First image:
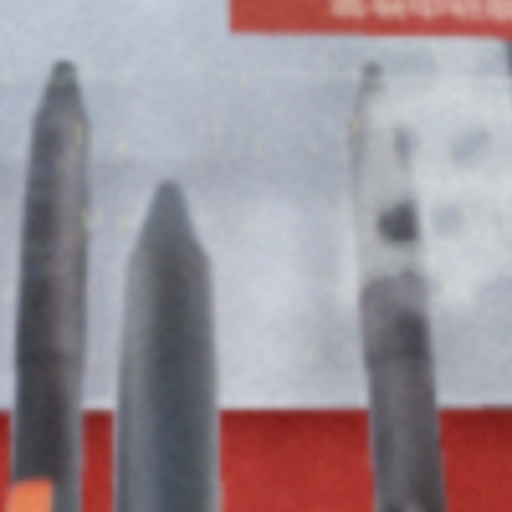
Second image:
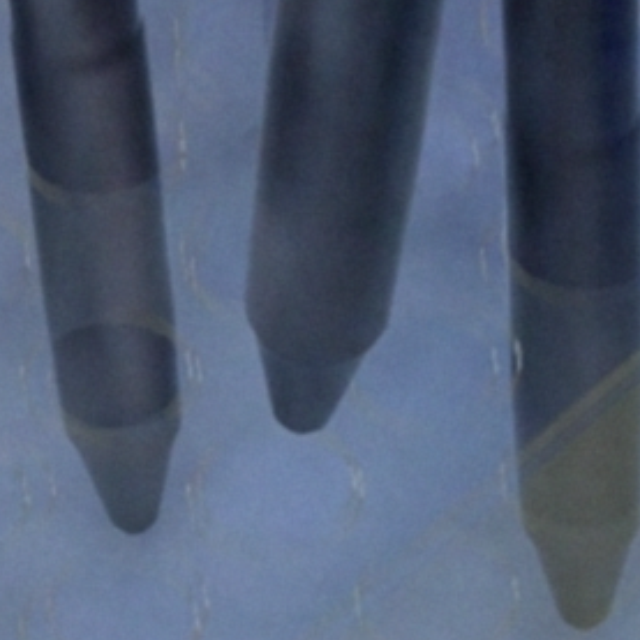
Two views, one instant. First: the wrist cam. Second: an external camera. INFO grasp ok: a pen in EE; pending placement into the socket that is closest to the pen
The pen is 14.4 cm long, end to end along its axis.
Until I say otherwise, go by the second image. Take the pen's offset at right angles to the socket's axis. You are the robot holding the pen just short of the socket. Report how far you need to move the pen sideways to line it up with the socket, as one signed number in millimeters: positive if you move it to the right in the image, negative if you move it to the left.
-2.0 mm

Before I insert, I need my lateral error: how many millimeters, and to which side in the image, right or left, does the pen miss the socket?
2.0 mm, right

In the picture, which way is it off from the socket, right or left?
right

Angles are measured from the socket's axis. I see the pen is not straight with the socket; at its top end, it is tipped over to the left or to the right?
It is tipped to the right.

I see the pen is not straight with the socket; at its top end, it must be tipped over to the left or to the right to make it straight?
It must be tipped to the left.

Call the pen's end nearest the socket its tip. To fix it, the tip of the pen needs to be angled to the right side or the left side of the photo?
It needs to be angled to the right side.

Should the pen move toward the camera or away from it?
away

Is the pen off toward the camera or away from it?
toward

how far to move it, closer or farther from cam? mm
farther, 1.6 mm

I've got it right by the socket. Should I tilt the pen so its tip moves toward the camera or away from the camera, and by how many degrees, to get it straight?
Tip toward the camera, 4°

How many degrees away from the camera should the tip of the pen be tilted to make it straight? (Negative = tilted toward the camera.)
-4°
